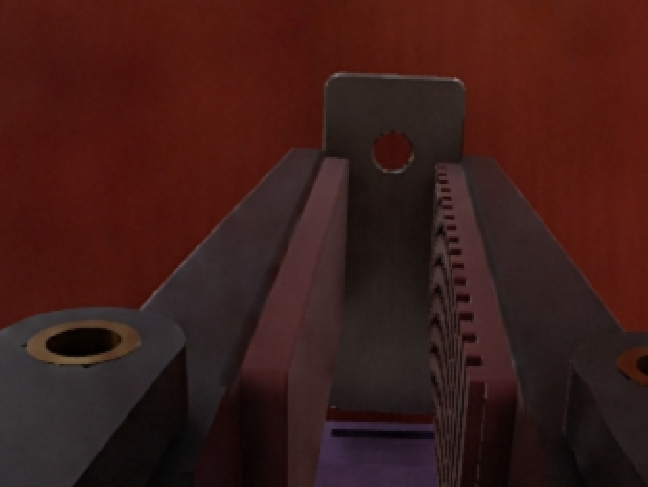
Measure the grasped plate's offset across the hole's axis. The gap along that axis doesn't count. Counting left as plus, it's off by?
2 mm
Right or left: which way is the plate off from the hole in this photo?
It's off to the left.
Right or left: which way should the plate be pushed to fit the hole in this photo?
It should be pushed to the right.
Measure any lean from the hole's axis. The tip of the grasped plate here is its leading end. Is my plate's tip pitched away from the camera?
Yes.
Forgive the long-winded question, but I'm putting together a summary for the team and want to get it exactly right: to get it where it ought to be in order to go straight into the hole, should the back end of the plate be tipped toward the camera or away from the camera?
Away
